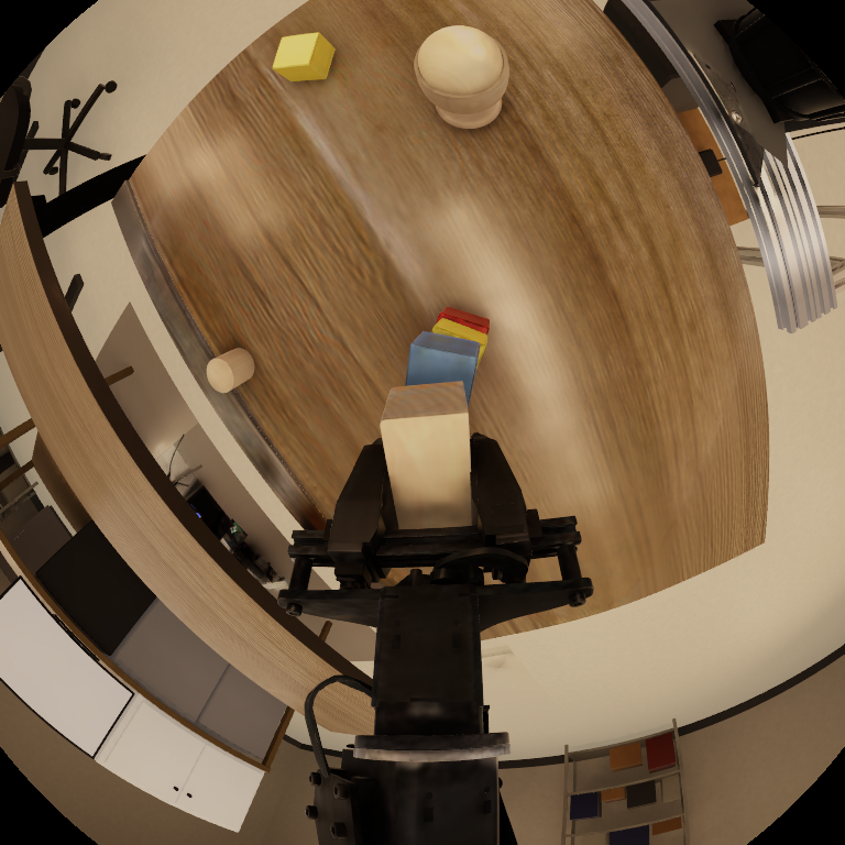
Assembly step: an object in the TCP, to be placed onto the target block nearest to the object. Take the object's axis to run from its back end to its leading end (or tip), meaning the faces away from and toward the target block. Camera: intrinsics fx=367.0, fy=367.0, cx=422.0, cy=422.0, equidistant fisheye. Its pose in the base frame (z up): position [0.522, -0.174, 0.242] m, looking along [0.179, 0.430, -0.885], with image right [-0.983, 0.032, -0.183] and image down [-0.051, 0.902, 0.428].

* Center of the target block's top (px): (433, 412)
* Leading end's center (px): (432, 449)
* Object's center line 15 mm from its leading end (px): (431, 469)
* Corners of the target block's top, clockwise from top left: (409, 343), (479, 357), (454, 473), (394, 460)
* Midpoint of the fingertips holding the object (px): (432, 456)
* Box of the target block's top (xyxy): [394, 343, 479, 473]
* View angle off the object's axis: 31.3°
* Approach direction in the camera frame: [0.18, -0.43, 0.88]
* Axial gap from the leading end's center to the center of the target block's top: 17 mm
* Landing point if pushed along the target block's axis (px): (438, 431)
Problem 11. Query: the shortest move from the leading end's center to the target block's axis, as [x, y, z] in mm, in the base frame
[2.1, -9.4, 0.0]
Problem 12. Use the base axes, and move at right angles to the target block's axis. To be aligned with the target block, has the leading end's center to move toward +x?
Yes
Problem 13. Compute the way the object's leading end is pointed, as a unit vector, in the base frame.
[0.14, -0.03, -0.99]
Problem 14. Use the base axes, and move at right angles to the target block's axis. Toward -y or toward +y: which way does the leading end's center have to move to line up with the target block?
-y
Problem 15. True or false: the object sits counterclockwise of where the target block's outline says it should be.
True.
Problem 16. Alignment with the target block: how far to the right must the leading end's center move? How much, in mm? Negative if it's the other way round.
-5
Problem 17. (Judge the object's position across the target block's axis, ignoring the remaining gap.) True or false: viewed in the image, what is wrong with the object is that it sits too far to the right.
True
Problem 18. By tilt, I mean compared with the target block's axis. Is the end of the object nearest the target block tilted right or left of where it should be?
left
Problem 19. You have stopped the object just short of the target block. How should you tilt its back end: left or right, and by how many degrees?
Left, 8.0°
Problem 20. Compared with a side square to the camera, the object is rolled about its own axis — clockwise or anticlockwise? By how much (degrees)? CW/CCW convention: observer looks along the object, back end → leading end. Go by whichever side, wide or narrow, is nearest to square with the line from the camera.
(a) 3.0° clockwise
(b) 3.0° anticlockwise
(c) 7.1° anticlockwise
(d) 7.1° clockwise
c
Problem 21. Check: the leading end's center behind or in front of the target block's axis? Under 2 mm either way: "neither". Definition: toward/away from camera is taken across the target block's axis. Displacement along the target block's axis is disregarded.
Behind
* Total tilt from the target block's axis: 8.0°
